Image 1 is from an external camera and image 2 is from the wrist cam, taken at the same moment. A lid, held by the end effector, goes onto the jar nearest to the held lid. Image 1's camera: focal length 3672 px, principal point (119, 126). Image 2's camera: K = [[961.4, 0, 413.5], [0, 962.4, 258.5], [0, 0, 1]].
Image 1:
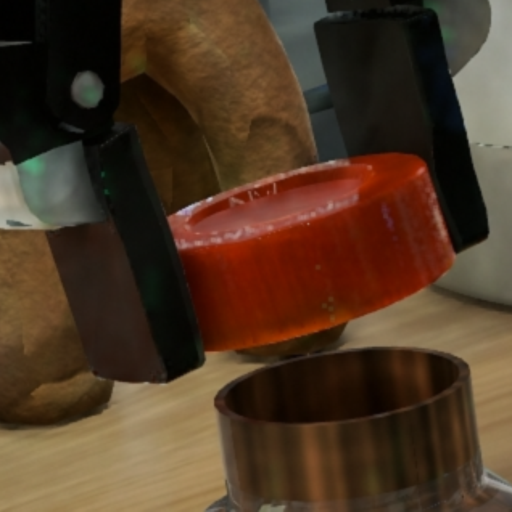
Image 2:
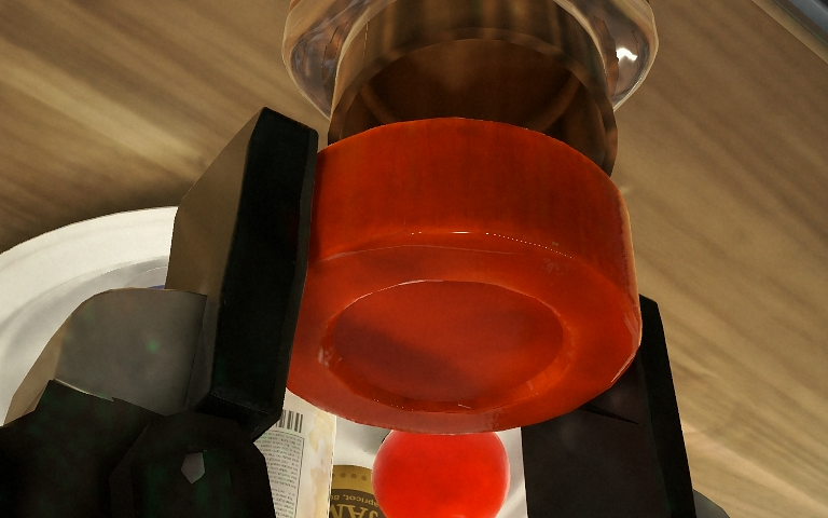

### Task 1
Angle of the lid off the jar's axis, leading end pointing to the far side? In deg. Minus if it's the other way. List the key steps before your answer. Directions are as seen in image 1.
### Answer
Leading end at (308, 299)
10 mm back along its center line: (288, 234)
If it were straight, that would be at (298, 232)
The difference has a component of 0.8 px to the far side
At about 1.69 px/mm, that's 0.8 / 1.69 = 0.5 mm
Its rear end leans asin(0.5 / 10) = 3° that way, so its leading end points to the near side
Answer: -3
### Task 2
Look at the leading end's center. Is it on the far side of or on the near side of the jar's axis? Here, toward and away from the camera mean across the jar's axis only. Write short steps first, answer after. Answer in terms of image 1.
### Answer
Image 1: leading end at (308, 299), jar at (341, 385)
Image 2: leading end at (446, 244), jar at (471, 155)
Let g be the gap along the axis, d the offset away from image 1's camera, and s the offset to the right in image 1
s ≈ -3.0 mm
In image 1 it looks 12.8 mm out along the axis: 0.96 g + 0.28 d = 12.8
In image 2 it looks -3.4 mm across the axis (right is positive): -0.96 d - 0.26 s = -3.4
Solving: g = 12.1 mm, d = 4.4 mm
Answer: Far side
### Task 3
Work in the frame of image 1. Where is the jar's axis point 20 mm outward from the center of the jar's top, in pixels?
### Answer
(323, 251)
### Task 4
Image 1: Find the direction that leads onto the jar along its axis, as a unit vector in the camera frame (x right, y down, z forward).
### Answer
[0.14, 0.97, 0.21]
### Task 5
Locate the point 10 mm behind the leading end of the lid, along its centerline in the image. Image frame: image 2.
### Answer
(446, 313)
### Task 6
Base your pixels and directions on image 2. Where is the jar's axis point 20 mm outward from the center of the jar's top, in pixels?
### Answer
(475, 265)
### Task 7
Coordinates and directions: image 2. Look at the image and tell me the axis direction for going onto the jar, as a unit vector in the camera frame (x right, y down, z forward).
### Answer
[0.02, -0.70, 0.71]
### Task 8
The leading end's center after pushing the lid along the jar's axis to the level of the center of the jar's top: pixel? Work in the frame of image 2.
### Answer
(446, 180)
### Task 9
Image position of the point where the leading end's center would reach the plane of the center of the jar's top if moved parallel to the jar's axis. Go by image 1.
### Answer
(319, 379)
